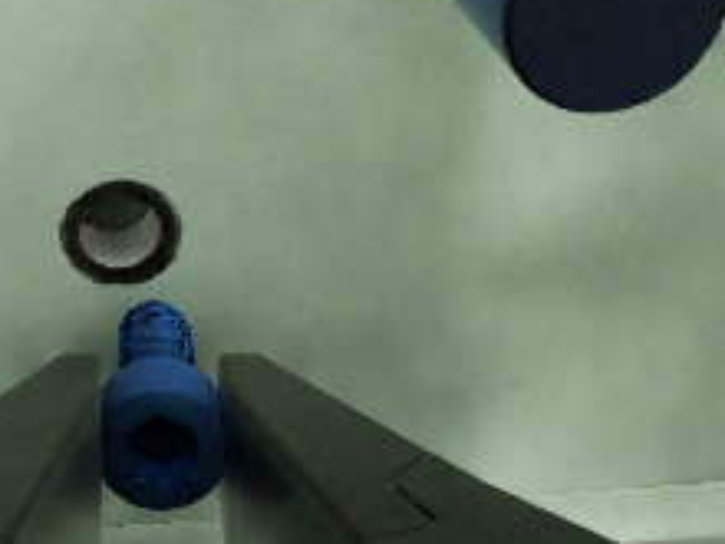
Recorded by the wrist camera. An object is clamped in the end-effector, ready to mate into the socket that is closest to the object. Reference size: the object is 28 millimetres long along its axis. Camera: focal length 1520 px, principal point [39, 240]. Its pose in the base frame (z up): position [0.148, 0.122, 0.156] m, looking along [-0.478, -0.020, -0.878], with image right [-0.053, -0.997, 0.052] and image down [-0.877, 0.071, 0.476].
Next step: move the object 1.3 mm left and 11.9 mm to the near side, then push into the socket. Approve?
Not yet. Tilt the object's rear end 3.5° right and 10.4° to the far side, pivoting on its leading end. Then make that move, and guide it straight in.
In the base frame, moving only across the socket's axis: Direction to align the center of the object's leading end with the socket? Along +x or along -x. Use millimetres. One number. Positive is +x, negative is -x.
11.6
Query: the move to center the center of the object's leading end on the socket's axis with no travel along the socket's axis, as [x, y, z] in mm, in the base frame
[11.6, 3.2, 0.0]
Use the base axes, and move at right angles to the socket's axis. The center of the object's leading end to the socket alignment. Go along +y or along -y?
+y
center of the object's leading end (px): [154, 334]
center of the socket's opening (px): [120, 234]
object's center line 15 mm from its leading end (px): [158, 393]
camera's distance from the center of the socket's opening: 16.0 cm
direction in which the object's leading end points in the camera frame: [0.05, -0.33, 0.94]
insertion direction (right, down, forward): [-0.05, -0.48, 0.88]
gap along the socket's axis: 1.7 mm
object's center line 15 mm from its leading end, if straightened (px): [172, 414]
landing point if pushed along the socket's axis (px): [152, 326]
